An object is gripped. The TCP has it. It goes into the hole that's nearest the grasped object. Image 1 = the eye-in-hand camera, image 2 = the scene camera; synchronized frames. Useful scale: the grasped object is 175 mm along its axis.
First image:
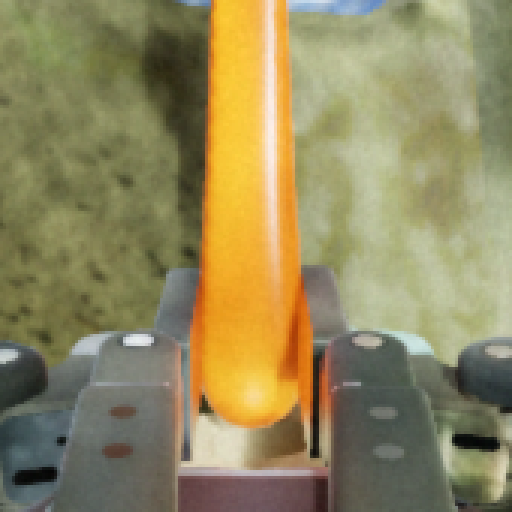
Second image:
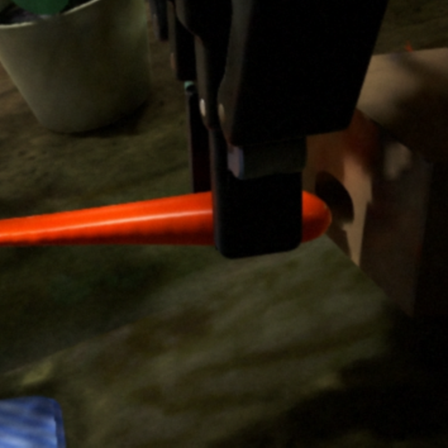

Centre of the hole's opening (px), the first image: (262, 440)
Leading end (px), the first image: (253, 424)
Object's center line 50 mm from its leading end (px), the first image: (244, 192)
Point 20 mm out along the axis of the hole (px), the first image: (250, 353)
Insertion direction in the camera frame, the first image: [0.12, 0.92, 0.36]
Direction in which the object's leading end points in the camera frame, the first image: [0.03, 0.92, 0.40]
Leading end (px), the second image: (329, 213)
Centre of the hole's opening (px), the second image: (333, 199)
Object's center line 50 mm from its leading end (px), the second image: (149, 223)
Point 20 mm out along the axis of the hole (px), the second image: (265, 208)
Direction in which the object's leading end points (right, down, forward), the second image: [1.00, -0.05, 0.08]
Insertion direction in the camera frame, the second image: [0.98, -0.11, 0.15]
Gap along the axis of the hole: 1.9 mm
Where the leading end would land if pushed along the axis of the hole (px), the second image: (335, 212)
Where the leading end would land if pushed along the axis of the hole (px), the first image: (254, 432)
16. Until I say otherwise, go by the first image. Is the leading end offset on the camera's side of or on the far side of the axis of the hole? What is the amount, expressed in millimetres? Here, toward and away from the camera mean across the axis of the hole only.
Far side, 3.2 mm
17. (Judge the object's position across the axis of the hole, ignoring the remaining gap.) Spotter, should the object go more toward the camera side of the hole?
Yes
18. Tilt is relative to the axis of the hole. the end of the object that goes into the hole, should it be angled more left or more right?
right
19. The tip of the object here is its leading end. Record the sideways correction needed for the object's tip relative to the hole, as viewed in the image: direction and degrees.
Right, 5°
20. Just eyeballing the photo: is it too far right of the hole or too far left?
It's too far left.
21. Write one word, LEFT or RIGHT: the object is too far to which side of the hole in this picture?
LEFT
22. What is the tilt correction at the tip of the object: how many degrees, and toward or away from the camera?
2° toward the camera
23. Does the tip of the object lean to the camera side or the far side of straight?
It leans to the far side, by 2°.
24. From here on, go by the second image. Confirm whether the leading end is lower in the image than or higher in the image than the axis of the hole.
Lower
